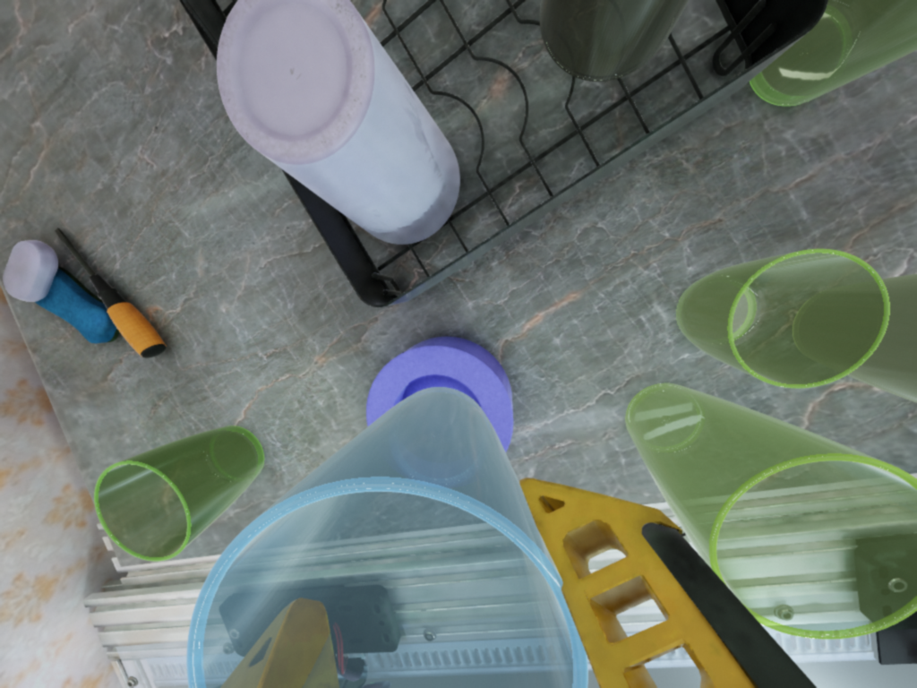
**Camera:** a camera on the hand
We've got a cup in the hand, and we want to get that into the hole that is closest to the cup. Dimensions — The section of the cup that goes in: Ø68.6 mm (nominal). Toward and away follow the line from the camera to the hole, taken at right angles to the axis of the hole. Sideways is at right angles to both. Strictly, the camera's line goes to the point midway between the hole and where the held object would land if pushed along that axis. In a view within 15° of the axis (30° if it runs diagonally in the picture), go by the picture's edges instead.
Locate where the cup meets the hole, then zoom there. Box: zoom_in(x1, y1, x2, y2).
zoom_in(180, 198, 670, 688)
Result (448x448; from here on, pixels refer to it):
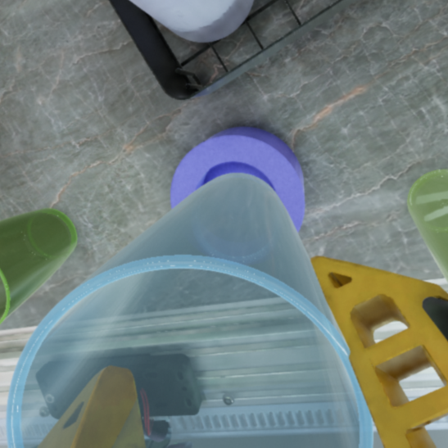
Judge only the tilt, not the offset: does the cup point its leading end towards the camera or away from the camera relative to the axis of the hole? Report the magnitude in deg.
away, 8.3°
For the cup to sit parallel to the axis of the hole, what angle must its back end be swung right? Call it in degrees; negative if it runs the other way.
-3.7
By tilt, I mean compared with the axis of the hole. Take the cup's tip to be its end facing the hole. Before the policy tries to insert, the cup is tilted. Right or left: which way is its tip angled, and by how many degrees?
Left, 3.7 degrees
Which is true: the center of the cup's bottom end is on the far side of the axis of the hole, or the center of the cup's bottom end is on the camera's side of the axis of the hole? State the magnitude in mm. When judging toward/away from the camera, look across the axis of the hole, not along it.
camera's side, 9 mm
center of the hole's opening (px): [235, 202]
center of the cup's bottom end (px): [237, 217]
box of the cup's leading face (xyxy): [191, 172, 283, 262]
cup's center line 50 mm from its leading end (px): [230, 251]
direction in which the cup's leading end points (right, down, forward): [0.02, -0.07, 1.00]
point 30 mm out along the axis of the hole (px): [226, 219]
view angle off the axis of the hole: 25.8°
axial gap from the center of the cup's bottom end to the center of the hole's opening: 38 mm
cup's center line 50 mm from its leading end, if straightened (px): [218, 260]
